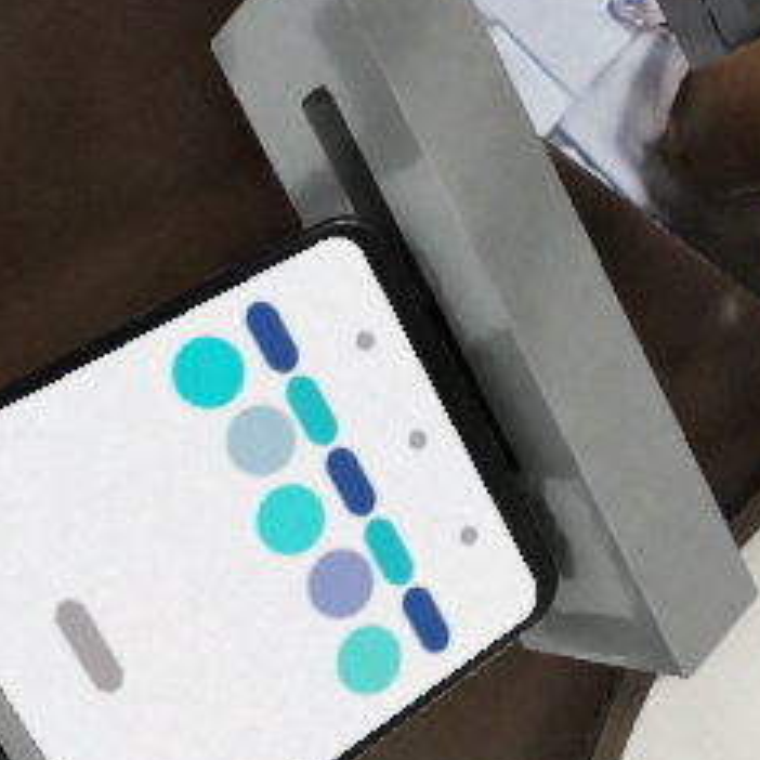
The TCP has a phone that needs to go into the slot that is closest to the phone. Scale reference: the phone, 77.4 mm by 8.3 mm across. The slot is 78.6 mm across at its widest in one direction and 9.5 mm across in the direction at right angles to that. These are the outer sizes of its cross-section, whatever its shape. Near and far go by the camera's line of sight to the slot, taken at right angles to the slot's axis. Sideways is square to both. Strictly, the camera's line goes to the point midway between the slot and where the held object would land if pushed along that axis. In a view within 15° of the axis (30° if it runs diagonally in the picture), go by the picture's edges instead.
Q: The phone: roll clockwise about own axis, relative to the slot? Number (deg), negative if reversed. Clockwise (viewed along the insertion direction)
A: +0.6
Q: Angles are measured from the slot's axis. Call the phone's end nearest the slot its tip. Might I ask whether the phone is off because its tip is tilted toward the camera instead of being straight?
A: Yes
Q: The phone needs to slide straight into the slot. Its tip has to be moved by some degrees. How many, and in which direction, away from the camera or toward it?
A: 15.0 degrees, away from the camera.
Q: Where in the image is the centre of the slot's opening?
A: [416, 296]
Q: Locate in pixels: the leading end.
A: [468, 402]
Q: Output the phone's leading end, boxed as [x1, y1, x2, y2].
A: [368, 218, 568, 576]
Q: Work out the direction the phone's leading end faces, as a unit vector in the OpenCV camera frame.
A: [0.82, -0.48, 0.30]
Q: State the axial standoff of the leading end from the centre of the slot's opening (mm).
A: 3.6 mm
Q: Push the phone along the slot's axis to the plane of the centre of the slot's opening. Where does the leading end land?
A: [482, 392]
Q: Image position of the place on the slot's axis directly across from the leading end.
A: [401, 305]
